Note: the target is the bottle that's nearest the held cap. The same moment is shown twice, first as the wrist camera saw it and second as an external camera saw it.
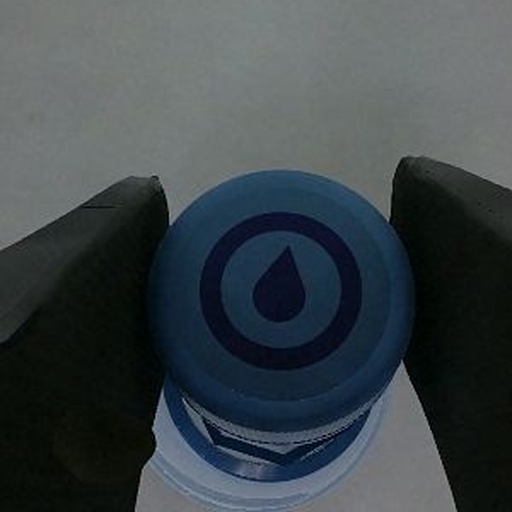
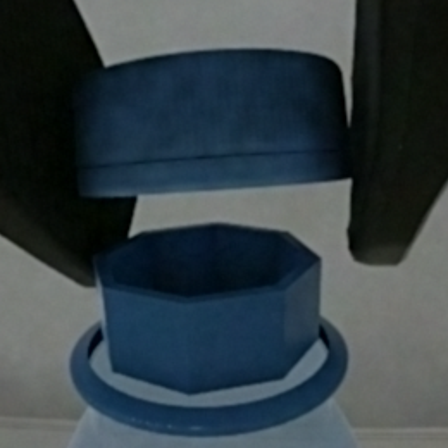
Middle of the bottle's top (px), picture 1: (275, 365)
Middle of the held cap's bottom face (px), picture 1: (280, 316)
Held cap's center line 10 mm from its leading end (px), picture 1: (280, 295)
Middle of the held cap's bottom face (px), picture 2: (216, 184)
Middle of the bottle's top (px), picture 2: (203, 254)
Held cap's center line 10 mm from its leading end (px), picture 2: (208, 97)
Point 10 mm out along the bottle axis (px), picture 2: (197, 165)
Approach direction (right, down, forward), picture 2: [0.09, 0.89, 0.44]
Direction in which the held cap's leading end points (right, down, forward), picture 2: [0.09, 0.96, 0.26]
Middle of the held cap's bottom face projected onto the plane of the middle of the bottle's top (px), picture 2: (219, 237)
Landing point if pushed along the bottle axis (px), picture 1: (277, 319)
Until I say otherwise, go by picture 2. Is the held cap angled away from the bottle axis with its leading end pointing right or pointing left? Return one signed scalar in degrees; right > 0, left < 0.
1
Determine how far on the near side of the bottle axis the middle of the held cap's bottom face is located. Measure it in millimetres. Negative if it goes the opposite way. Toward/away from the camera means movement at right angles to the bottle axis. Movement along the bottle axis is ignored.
-5.9
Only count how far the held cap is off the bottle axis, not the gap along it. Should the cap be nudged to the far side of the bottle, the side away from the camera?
No
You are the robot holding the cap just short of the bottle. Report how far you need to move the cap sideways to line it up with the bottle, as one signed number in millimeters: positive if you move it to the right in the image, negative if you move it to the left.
-1.9 mm
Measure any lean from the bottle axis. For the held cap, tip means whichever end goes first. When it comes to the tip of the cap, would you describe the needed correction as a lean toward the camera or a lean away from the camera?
Away
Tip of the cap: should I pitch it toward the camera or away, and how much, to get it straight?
Away, 11°
